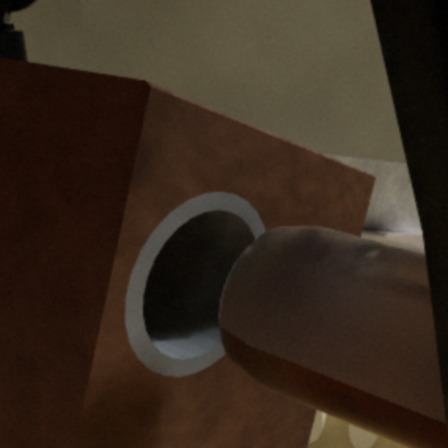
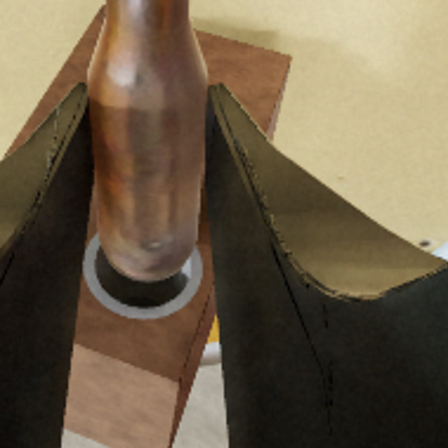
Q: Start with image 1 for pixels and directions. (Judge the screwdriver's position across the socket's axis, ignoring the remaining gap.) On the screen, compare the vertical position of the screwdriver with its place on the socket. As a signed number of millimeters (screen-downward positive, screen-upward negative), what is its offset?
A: -1.4 mm

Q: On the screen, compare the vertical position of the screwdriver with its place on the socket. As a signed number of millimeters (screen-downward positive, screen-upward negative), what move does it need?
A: +1.4 mm

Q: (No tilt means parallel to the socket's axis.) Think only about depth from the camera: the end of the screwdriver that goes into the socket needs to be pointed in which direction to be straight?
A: Away from the camera

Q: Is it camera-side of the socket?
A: Yes.

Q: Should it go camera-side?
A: No.
